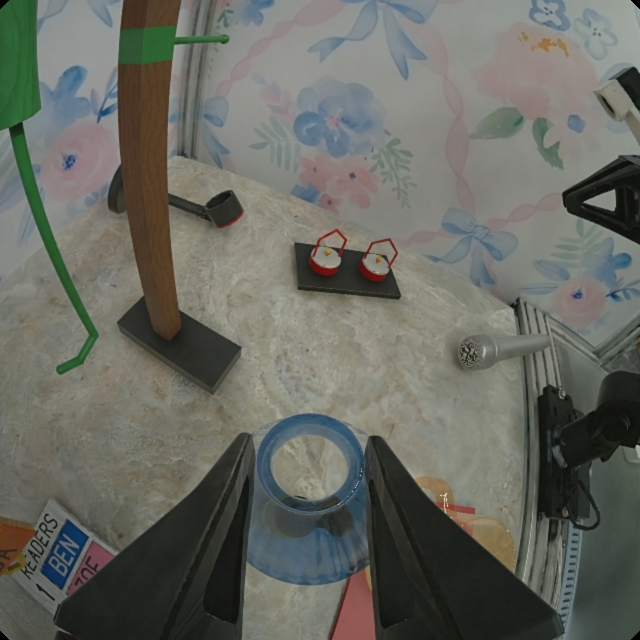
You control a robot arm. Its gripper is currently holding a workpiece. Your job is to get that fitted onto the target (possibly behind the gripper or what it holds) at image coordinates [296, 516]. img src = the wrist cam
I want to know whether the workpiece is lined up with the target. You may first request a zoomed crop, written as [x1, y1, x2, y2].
[180, 360, 460, 640]
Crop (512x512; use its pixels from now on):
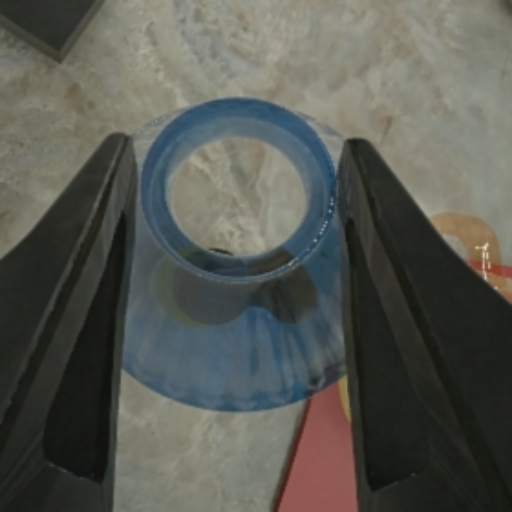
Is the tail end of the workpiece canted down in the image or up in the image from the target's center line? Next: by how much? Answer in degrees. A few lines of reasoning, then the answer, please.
Leading end at [236, 250]
50 mm back along its center line: [237, 219]
If it were straight, that would be at [294, 234]
The difference has a component of 15.3 px up in the image
At about 4.64 px/mm, that's 15.3 / 4.64 = 3.3 mm
Its tail end leans asin(3.3 / 50) = 4° that way, so its leading end points down in the image
Answer: Up, 4 degrees
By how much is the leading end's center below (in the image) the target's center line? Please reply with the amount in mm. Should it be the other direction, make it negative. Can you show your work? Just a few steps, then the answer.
Leading end at [236, 250], target at [213, 286]
Gap along the axis ≈ 42.4 mm
Pushed straight on, it lands at [208, 258]
Its miss has a component of 28.3 px up in the image
Scale that way ≈ 2.67 px/mm
Offset = 28.3 / 2.67 = 10.6 mm
Answer: -10.6
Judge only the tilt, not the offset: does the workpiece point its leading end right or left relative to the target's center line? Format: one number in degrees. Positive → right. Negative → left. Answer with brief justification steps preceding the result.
Leading end at [236, 250]
50 mm back along its center line: [237, 219]
If it were straight, that would be at [294, 234]
The difference has a component of 55.0 px left
At about 4.7 px/mm, that's 55.0 / 4.7 = 11.7 mm
Its tail end leans asin(11.7 / 50) = 14° that way, so its leading end points right
Answer: 14
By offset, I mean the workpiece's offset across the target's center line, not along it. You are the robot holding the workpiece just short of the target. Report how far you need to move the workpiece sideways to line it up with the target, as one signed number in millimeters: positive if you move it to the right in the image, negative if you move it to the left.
+2.0 mm
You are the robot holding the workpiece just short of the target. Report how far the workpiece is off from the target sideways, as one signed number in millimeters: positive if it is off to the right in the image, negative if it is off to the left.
-2.0 mm
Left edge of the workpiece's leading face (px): [71, 242]
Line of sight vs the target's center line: 11 degrees
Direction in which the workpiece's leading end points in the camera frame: [-0.03, 0.65, 0.76]
